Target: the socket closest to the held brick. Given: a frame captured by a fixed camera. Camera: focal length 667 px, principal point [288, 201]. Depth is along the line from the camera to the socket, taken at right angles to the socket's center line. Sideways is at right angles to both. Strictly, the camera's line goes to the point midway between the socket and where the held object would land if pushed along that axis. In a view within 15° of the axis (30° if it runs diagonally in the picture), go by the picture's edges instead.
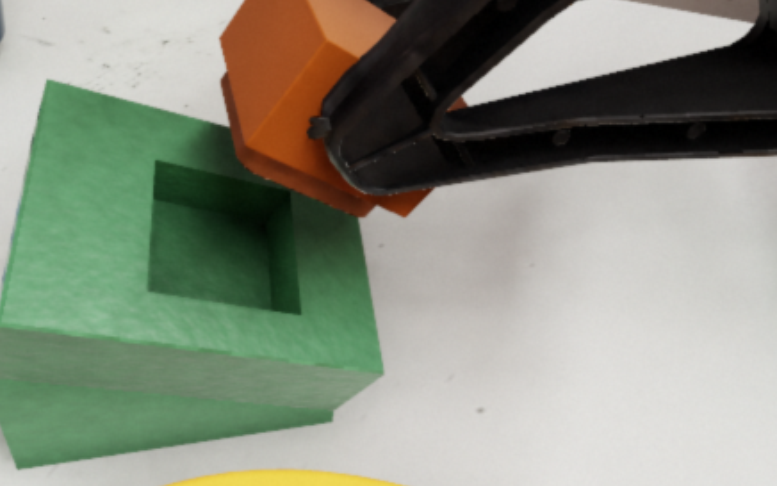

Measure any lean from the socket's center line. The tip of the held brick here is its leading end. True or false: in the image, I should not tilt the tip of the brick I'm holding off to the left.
True
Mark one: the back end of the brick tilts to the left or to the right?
right
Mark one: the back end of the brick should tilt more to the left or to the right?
left
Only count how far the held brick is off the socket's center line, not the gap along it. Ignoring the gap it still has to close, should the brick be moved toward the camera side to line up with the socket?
No
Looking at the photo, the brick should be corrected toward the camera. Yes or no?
No
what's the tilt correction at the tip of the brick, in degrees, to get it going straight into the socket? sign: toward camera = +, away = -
-17°
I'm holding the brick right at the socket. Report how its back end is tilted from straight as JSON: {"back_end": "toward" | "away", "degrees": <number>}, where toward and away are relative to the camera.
{"back_end": "away", "degrees": 17}
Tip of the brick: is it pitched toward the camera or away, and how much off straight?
Toward, 17°
